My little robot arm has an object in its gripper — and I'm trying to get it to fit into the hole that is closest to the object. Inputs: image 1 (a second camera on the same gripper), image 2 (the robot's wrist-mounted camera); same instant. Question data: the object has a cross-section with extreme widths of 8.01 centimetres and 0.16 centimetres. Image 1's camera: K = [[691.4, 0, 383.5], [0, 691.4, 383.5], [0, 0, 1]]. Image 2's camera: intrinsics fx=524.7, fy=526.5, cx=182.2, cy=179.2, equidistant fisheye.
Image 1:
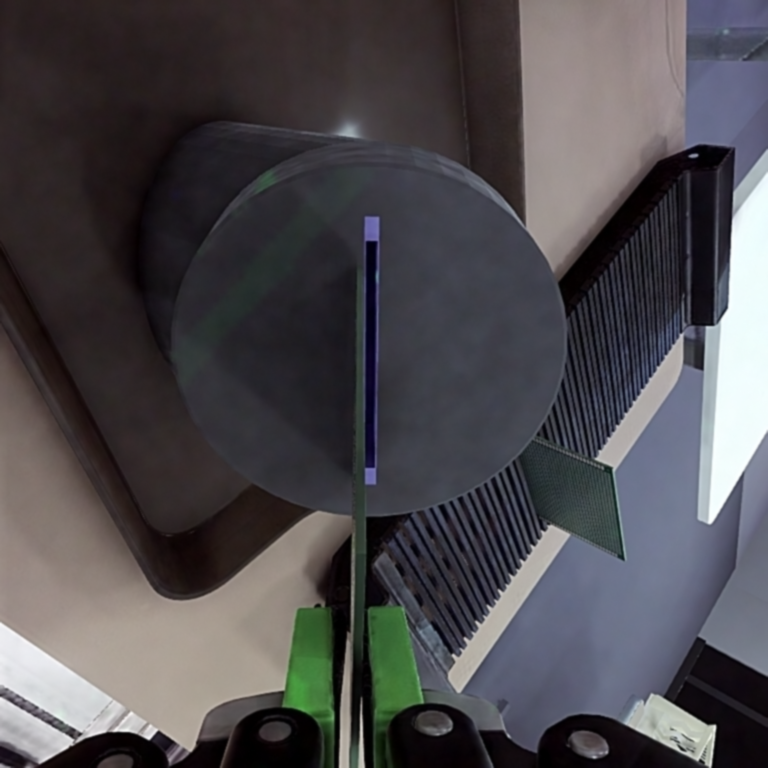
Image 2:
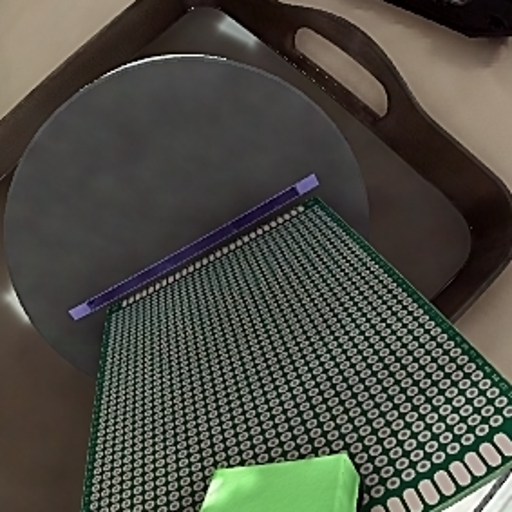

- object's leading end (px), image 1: (356, 381)
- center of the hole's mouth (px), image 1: (370, 364)
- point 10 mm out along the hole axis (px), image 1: (371, 379)
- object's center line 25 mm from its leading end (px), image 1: (356, 424)
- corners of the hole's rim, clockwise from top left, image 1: (365, 240), (377, 240), (375, 468), (364, 468)
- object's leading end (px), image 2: (211, 255)
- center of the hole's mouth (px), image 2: (190, 251)
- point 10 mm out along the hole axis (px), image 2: (192, 263)
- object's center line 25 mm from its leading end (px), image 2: (221, 288)
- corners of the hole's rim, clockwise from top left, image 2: (85, 303), (295, 185), (300, 194), (91, 310)
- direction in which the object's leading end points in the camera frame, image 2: [-0.06, -0.24, 0.97]
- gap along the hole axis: 2 mm
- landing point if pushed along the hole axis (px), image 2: (211, 253)
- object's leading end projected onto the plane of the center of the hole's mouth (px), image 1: (356, 379)

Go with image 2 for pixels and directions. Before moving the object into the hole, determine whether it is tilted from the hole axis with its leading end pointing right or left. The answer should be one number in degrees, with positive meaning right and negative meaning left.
-0.6

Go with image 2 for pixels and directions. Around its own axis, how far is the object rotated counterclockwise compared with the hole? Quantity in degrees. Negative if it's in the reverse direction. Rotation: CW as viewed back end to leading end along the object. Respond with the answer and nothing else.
-1.3

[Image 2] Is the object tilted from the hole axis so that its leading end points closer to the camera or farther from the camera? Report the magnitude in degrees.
0.6° farther

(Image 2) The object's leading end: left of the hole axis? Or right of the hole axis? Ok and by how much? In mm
7 mm right

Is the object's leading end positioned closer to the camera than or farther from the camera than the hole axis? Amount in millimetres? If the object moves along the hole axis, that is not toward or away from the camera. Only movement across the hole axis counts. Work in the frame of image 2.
3 mm farther

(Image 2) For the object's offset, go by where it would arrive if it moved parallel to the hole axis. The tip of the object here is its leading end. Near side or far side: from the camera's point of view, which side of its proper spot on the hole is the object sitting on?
Far side

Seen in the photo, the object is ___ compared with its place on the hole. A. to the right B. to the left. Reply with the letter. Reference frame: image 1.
B

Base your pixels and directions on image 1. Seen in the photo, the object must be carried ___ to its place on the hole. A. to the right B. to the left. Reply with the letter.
A
